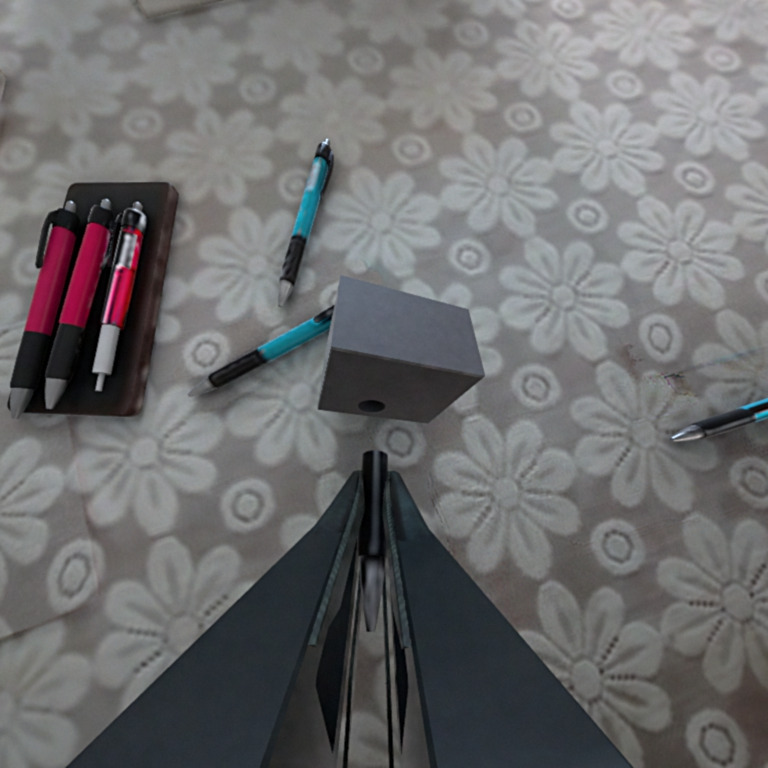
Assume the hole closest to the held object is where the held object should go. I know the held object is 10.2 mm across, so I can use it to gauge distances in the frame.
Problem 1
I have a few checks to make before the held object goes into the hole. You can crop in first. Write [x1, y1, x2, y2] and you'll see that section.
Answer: [300, 370, 500, 570]
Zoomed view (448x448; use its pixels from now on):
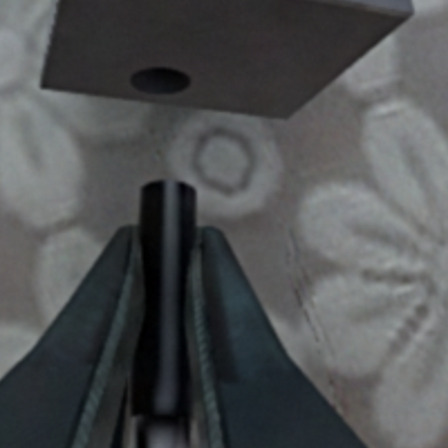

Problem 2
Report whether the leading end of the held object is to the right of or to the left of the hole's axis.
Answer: right

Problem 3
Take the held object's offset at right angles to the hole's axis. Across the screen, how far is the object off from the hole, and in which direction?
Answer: 1.7 mm to the right

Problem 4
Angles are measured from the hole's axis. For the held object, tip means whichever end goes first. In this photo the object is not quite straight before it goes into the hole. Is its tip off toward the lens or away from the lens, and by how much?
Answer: Away from the lens, 9°

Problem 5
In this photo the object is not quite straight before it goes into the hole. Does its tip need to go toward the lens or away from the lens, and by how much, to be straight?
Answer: Toward the lens, 9°

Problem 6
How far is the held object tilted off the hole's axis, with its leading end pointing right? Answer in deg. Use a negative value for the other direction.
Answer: +1

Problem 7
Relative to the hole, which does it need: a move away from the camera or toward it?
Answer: toward
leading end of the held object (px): [167, 192]
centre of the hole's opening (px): [160, 81]
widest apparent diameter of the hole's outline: 62 px
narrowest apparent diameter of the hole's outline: 27 px
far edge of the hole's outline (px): [160, 94]
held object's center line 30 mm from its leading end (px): [163, 394]
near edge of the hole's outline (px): [160, 67]
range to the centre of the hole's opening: 10.5 cm
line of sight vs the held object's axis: 66°
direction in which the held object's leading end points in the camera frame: [0.00, -0.76, 0.64]
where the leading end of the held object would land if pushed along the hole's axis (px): [169, 94]
